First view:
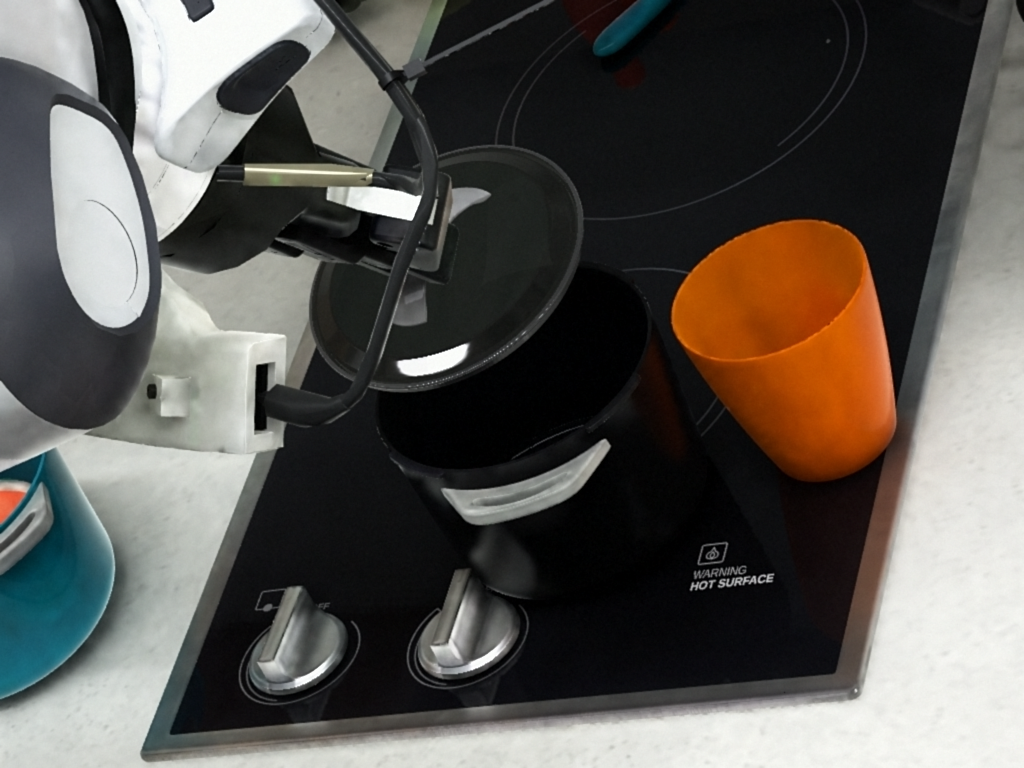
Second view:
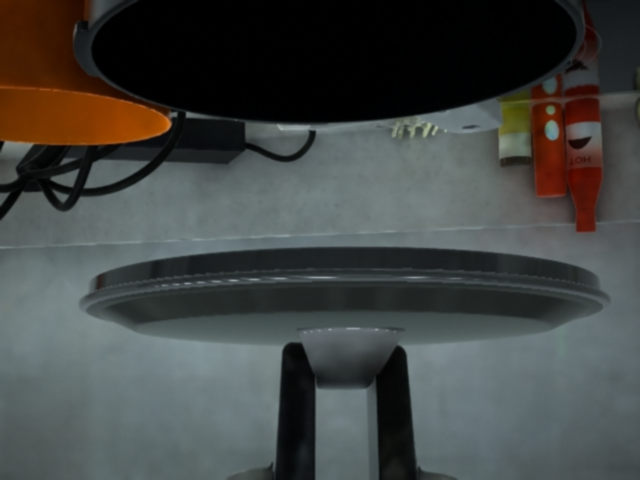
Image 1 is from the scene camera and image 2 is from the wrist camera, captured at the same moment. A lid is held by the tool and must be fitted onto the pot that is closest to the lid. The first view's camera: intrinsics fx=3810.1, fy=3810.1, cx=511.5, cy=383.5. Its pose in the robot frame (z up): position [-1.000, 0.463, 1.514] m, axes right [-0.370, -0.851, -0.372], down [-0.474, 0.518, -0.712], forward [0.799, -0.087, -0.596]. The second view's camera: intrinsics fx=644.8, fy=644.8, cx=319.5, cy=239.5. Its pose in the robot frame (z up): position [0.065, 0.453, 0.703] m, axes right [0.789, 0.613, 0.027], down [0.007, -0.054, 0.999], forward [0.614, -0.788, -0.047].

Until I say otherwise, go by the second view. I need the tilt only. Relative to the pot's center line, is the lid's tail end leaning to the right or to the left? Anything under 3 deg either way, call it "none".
none
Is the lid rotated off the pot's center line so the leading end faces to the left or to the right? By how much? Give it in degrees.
Right, 1 deg
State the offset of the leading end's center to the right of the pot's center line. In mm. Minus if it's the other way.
0.6
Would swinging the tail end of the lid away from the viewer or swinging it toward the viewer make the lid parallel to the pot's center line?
Away
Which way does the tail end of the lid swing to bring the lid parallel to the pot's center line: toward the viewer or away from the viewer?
Away
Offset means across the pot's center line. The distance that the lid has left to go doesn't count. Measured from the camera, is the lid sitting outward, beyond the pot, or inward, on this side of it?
Inward
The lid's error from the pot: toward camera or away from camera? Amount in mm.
Toward camera, 6.1 mm.
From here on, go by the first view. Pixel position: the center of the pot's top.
(511, 365)
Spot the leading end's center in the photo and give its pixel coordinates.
(449, 271)
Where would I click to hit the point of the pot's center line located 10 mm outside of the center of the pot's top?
(502, 346)
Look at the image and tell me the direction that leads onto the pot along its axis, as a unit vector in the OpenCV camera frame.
[0.37, 0.71, 0.60]
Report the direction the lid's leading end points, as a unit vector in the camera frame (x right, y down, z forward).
[0.42, 0.58, 0.70]
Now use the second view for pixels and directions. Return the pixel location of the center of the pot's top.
(332, 70)
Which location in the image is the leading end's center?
(341, 296)
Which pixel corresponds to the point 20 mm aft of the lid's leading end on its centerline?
(341, 385)
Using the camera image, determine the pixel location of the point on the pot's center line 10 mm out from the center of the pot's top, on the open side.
(333, 111)
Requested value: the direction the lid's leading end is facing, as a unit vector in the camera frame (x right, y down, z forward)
[0.00, -0.98, 0.22]
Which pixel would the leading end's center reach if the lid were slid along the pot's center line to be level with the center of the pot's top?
(334, 62)
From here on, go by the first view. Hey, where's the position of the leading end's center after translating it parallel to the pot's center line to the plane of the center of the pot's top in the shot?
(503, 376)
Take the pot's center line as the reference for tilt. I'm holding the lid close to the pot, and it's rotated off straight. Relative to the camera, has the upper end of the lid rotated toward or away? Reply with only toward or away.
toward
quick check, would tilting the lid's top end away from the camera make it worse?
no
